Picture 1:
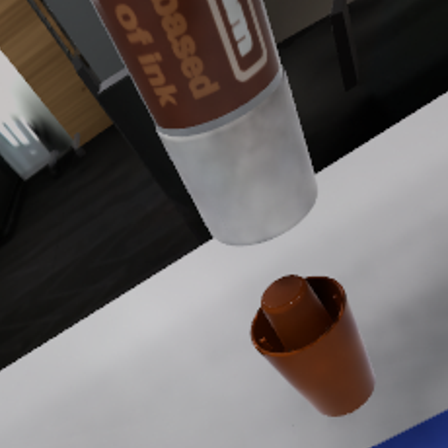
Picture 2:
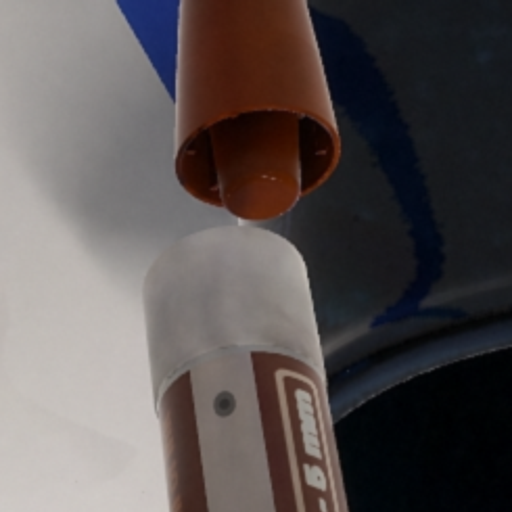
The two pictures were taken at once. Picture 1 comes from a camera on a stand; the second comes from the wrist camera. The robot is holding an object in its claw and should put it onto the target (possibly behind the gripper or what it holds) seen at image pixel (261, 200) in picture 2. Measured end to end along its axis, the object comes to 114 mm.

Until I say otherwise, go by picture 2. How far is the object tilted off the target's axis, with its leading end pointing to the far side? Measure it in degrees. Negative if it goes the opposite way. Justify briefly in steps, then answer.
Leading end at (223, 282)
20 mm back along its center line: (245, 428)
If it were straight, that would be at (237, 443)
The difference has a component of 12.9 px to the near side
At about 4.7 px/mm, that's 12.9 / 4.7 = 2.7 mm
Its tail end leans asin(2.7 / 20) = 8° that way, so its leading end points to the far side
Answer: +8
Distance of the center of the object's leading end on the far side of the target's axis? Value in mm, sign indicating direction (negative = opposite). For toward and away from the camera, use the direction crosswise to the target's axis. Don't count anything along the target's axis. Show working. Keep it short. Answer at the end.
Picture 2: leading end at (223, 282), target at (261, 200)
Picture 1: leading end at (262, 207), target at (281, 291)
Let g be the gap along the axis, d the offset away from picture 2's camera, and s the offset to the right in picture 2
s ≈ -5.0 mm
In picture 2 it looks 8.1 mm out along the axis: 0.81 g + 0.59 d + 0.01 s = 8.1
In picture 1 it looks 4.2 mm across the axis (right is positive): -0.94 d - 0.34 s = 4.2
Solving: g = 12.0 mm, d = -2.7 mm
Answer: -2.7
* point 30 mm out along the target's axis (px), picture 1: (171, 113)
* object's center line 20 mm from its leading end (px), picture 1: (204, 62)
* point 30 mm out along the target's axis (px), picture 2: (285, 434)
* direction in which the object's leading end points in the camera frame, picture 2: [-0.04, -0.84, 0.54]
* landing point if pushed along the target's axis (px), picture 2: (214, 192)
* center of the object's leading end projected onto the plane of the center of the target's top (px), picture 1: (295, 266)
